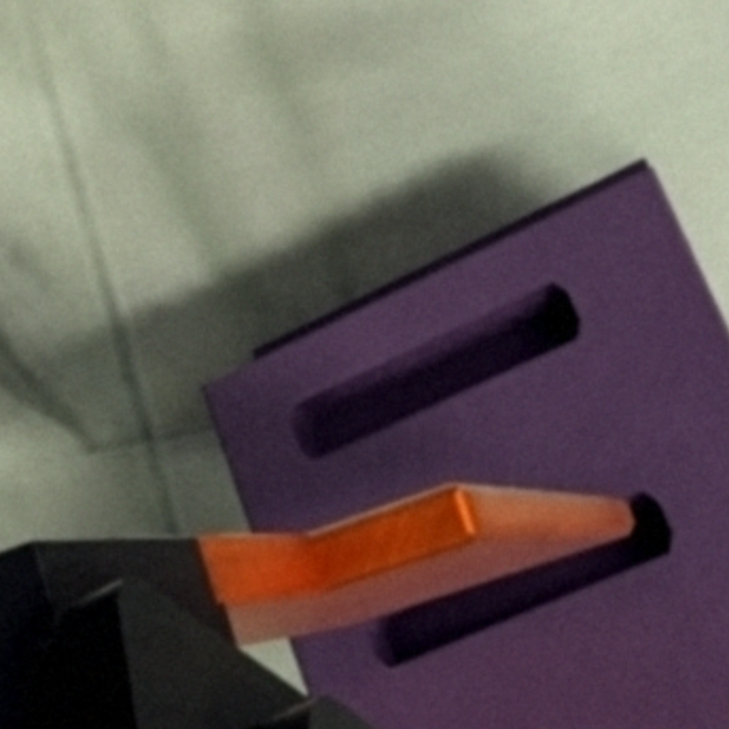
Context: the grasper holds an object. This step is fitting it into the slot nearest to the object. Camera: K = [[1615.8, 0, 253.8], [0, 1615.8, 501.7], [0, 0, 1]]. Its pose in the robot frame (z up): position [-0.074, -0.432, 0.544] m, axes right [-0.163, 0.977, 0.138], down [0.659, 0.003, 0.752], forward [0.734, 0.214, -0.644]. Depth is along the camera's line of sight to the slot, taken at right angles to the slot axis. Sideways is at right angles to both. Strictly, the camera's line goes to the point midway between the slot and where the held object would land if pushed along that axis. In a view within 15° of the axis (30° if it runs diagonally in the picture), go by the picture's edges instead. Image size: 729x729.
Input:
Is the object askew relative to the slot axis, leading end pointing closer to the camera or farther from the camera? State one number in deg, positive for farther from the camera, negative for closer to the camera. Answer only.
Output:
5.5
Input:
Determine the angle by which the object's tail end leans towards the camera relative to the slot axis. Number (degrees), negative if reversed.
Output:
5.5
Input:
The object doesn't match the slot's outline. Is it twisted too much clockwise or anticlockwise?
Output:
clockwise
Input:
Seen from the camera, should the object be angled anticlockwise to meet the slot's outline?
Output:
Yes
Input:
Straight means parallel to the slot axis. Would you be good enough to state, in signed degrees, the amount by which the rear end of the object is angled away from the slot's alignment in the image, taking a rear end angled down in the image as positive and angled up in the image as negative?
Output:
+7.8°
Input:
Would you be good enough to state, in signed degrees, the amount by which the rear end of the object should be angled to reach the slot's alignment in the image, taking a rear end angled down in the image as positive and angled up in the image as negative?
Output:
-7.8°
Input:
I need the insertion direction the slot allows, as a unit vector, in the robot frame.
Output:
[0.72, 0.56, -0.40]
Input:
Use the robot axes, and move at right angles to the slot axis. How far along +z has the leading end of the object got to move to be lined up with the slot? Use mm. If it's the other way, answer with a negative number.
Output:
0
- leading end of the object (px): (482, 562)
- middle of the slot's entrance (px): (513, 581)
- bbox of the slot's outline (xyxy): [359, 486, 678, 672]
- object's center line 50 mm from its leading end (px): (388, 572)
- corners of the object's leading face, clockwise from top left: (335, 590), (626, 493), (639, 532), (346, 627)
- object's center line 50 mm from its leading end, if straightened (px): (382, 506)
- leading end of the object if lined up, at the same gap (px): (483, 564)
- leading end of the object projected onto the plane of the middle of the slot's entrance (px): (512, 579)
